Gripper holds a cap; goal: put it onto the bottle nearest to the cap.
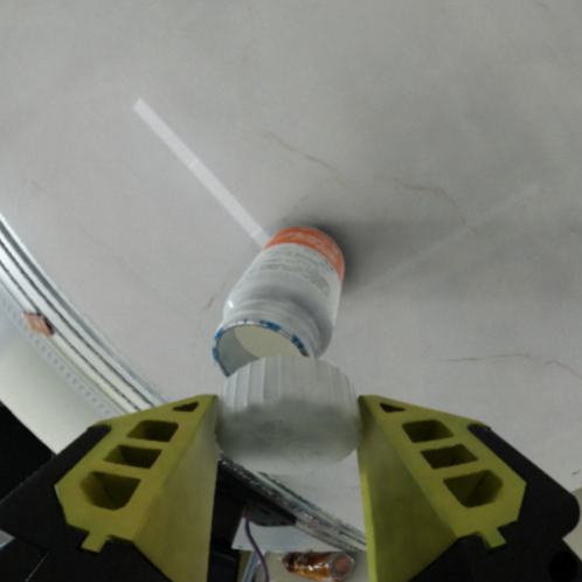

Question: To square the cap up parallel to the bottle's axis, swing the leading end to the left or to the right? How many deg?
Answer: 14.3° right

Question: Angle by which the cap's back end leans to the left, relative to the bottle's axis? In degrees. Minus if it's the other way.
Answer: -14.3

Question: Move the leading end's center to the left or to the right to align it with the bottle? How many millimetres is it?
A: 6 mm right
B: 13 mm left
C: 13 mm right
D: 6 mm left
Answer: B

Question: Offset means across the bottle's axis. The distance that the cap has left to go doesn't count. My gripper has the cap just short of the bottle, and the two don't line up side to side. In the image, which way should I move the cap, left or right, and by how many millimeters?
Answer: Left, 13 mm

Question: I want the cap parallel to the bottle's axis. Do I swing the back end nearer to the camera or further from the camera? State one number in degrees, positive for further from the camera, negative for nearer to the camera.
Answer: 3.9

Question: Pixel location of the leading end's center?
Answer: (287, 403)

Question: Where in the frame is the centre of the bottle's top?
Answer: (260, 363)

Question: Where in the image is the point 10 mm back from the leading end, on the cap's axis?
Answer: (288, 429)

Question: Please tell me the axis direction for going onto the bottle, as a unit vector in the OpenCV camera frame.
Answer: [0.25, -0.53, 0.81]

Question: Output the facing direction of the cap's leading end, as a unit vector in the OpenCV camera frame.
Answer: [0.00, -0.55, 0.84]

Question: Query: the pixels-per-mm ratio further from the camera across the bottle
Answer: 2.0

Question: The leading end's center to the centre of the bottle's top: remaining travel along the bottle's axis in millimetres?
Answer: 12 mm

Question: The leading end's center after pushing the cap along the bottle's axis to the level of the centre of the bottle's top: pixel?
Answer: (296, 376)

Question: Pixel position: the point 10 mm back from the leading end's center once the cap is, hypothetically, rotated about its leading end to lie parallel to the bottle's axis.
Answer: (279, 428)
